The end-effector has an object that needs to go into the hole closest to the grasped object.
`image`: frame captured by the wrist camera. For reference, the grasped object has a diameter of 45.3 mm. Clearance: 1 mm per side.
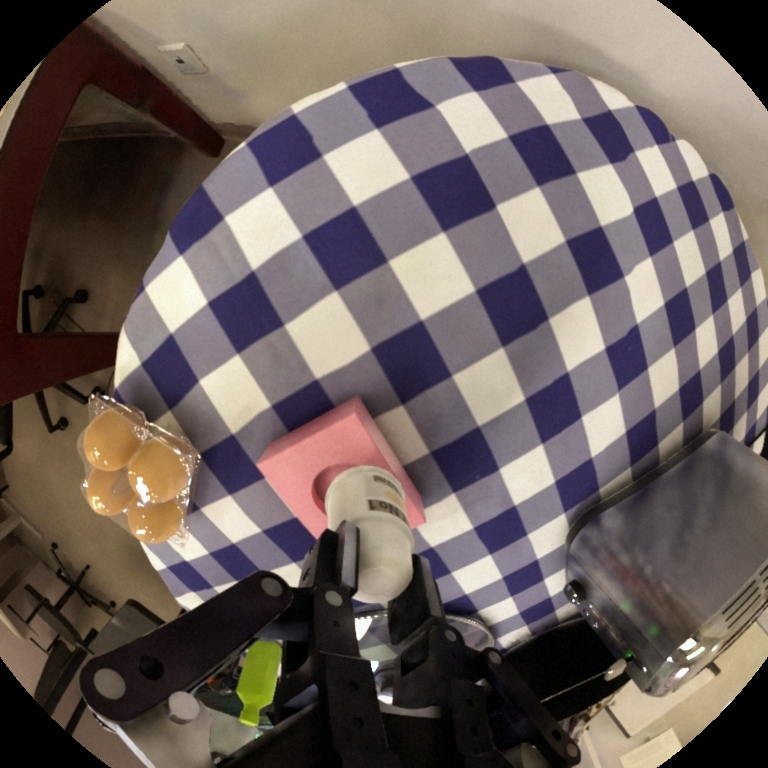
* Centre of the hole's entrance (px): [347, 494]
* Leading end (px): [365, 502]
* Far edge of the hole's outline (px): [345, 521]
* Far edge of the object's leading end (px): [362, 535]
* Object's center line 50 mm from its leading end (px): [372, 551]
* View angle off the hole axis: 35.1 degrees
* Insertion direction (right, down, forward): [-0.02, -0.26, 0.96]
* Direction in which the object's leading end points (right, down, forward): [-0.11, -0.09, 0.99]
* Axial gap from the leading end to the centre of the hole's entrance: 23.9 mm
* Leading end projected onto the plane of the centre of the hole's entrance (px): [366, 480]
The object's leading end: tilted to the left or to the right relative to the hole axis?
Left
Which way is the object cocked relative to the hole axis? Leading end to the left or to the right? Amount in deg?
Left, 3.8 degrees
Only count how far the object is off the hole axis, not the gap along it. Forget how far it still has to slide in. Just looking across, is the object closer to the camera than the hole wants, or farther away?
closer
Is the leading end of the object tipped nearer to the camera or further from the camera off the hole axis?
Further
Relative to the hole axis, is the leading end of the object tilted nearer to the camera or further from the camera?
Further
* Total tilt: 11.4 degrees
